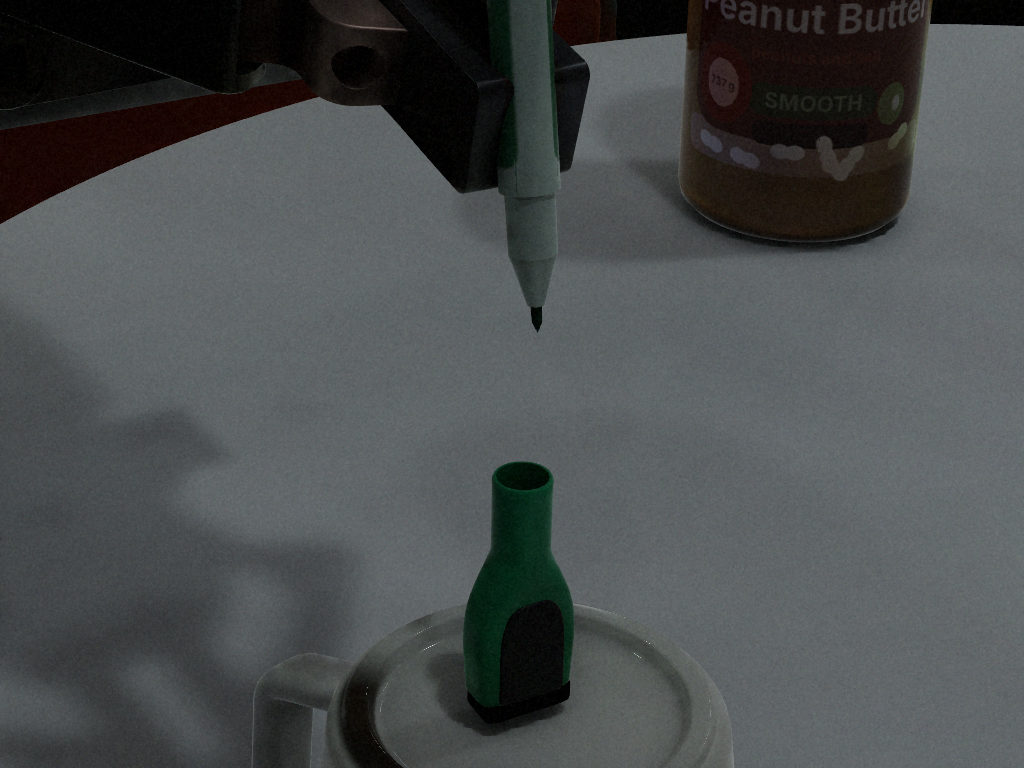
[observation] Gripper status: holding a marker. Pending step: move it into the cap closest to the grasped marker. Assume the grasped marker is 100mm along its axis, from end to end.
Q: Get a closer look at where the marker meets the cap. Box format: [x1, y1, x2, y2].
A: [360, 160, 730, 530]
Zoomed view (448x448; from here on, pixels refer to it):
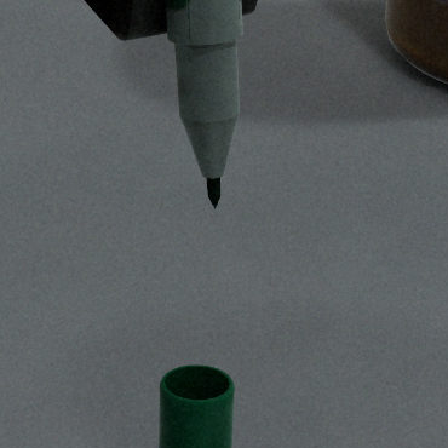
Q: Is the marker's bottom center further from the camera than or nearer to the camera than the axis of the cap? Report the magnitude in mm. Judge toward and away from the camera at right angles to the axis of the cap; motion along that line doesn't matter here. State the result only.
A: Further, 1 mm
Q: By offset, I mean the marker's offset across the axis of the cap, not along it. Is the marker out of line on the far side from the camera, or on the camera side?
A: On the far side from the camera, 1 mm.
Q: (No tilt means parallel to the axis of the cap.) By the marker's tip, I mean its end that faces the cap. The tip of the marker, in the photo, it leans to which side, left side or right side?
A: right
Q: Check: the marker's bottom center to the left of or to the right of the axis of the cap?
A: Right
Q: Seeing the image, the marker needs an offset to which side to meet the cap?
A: The left
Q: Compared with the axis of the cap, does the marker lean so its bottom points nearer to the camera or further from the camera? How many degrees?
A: Nearer, 8°
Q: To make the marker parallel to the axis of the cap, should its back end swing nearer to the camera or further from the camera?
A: Nearer
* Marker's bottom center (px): (215, 209)
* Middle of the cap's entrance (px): (197, 383)
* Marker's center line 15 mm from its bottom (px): (209, 106)
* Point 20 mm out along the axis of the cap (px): (200, 260)
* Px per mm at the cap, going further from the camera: 3.6
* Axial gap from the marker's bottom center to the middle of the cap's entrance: 27 mm
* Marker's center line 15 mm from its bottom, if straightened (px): (217, 111)
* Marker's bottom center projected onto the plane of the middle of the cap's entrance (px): (210, 378)
